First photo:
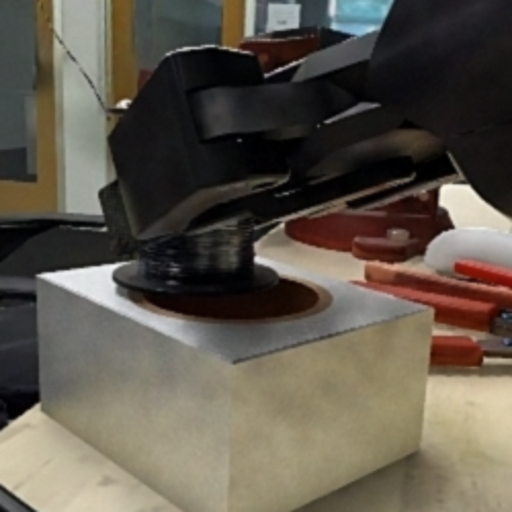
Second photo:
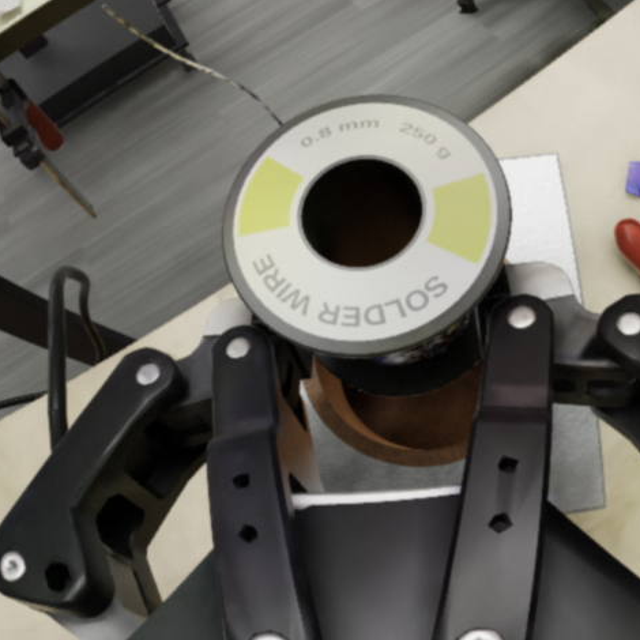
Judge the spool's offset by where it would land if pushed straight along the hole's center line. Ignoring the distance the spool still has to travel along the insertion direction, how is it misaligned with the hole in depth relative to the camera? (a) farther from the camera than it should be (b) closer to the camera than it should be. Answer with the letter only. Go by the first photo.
a
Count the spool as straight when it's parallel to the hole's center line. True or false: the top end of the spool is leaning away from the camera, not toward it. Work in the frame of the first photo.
True
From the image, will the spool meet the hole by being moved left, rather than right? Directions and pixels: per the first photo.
No
